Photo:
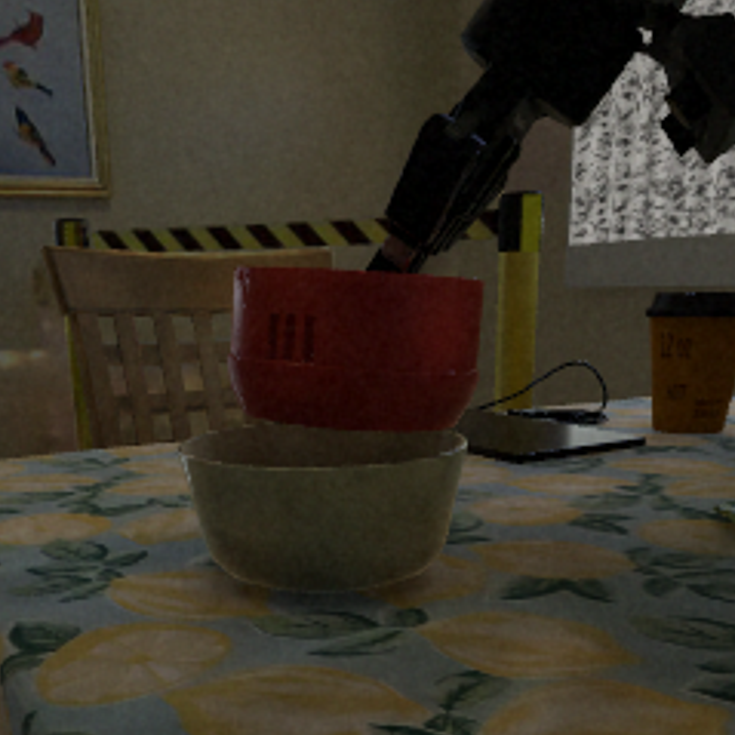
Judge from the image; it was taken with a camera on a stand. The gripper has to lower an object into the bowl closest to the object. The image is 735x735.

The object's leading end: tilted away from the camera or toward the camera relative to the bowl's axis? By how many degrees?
toward, 1°

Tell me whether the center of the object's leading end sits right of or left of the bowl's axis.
right

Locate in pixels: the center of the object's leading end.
(348, 417)

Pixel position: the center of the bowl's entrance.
(322, 441)

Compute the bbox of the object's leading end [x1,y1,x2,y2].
[241, 404, 455, 433]

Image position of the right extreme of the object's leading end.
(455, 424)

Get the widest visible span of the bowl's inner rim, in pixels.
278 px

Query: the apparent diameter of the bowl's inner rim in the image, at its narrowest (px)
46 px

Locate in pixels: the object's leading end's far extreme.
(346, 405)

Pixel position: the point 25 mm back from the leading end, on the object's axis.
(351, 366)

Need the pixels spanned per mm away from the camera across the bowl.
0.3

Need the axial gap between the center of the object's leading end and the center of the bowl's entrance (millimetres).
12 mm

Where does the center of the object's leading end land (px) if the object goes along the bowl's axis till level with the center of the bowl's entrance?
(348, 441)

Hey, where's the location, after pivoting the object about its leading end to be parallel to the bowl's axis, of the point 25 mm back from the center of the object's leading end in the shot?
(347, 366)
